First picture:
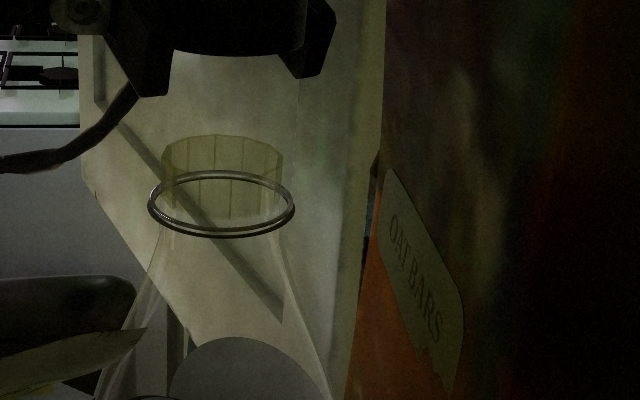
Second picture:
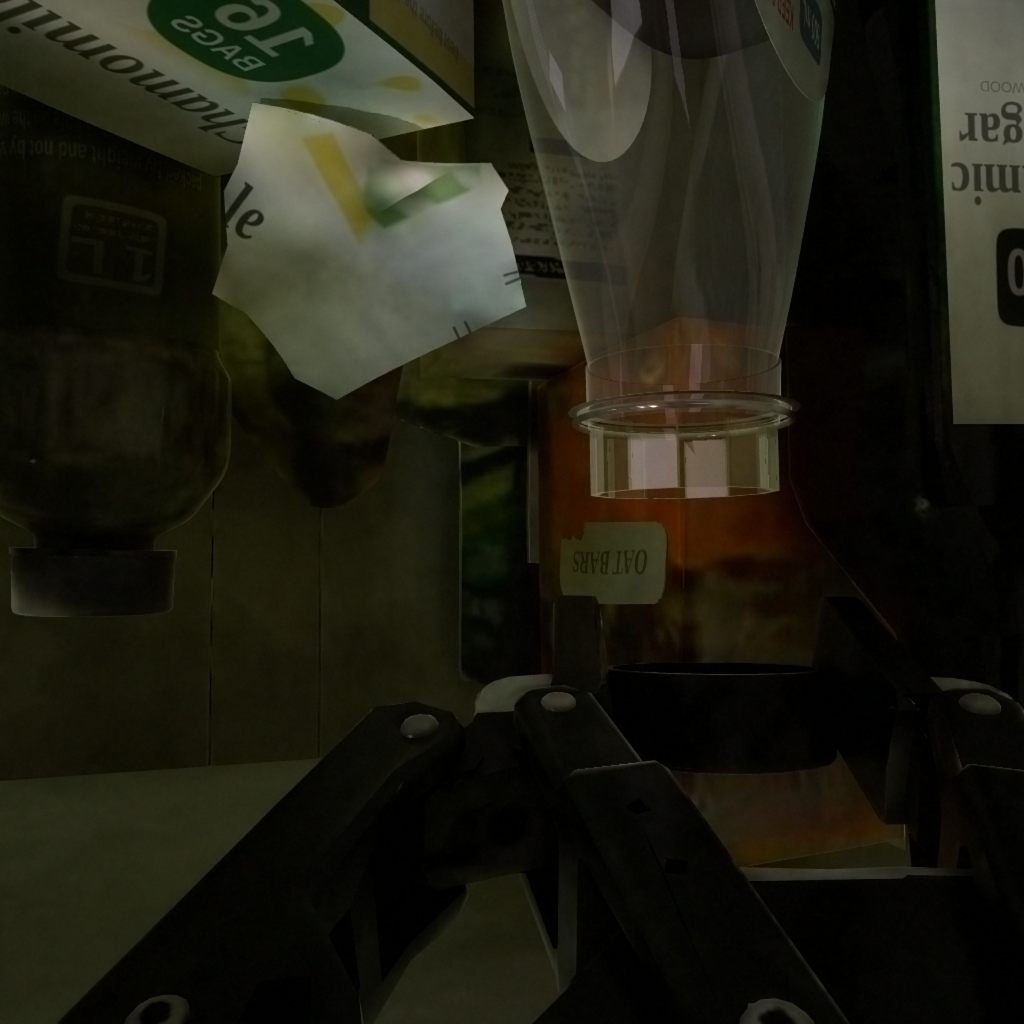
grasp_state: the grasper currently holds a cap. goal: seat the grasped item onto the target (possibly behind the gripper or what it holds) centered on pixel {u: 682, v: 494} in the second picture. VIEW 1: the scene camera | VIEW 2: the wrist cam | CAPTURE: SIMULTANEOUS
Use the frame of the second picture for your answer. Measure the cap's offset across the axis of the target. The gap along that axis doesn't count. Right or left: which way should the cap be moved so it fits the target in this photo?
left

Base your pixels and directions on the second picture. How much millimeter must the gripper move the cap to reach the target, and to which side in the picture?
5 mm to the left

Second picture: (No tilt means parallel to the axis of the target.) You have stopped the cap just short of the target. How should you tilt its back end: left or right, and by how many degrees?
Left, 2°

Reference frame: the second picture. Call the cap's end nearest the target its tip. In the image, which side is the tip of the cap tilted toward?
Left

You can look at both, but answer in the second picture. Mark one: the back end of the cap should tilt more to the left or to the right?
left

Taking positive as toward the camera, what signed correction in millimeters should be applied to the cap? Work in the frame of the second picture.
-4 mm

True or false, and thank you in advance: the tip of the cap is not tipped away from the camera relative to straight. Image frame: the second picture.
False
